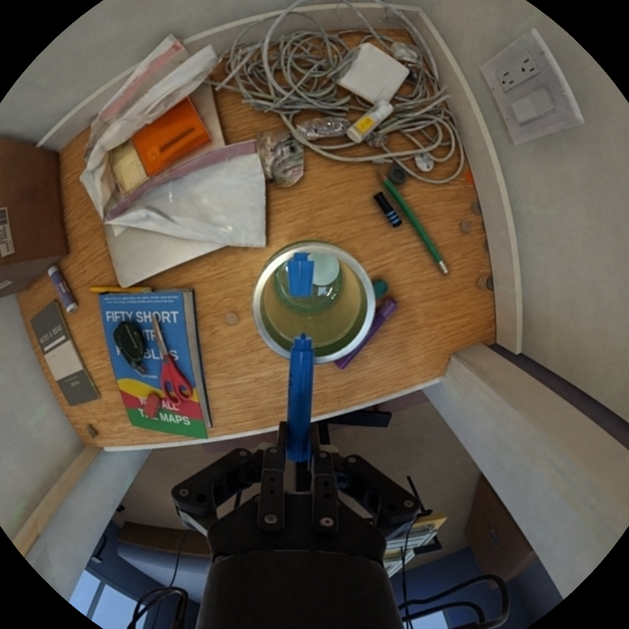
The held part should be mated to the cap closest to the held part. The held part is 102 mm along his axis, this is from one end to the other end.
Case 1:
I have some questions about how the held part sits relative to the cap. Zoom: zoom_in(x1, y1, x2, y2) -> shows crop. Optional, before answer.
zoom_in(250, 270, 370, 390)
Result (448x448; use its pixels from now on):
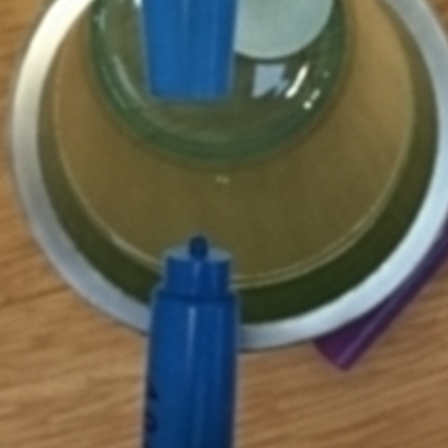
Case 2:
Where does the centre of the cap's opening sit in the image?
(189, 94)
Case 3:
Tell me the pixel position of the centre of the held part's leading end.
(199, 234)
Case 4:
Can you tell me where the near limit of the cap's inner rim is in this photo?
(189, 99)
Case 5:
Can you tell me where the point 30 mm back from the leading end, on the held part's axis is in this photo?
(190, 388)
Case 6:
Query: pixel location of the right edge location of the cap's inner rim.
(226, 94)
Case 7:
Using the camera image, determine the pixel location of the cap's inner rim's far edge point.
(189, 89)
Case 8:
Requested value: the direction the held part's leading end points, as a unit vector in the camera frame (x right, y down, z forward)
[0.06, -0.99, -0.12]
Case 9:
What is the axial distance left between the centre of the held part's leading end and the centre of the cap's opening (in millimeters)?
26 mm
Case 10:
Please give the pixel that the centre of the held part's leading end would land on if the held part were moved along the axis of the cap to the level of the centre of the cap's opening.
(198, 92)
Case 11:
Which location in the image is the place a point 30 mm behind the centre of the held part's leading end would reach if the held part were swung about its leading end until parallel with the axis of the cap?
(200, 385)
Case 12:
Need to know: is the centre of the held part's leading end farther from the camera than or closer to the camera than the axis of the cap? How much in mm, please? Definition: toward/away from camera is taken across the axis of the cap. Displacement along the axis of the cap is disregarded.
Unclear from this view: probably between 1 mm farther and 13 mm farther. A closer look or another angle would help.
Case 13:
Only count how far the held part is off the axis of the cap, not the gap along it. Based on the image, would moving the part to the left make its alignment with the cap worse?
No
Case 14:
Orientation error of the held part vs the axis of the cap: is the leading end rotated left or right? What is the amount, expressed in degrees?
right, 4°
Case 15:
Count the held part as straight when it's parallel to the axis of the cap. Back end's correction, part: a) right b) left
a
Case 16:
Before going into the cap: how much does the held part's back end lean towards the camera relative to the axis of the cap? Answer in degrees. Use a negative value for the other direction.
4
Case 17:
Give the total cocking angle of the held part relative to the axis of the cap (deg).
5°
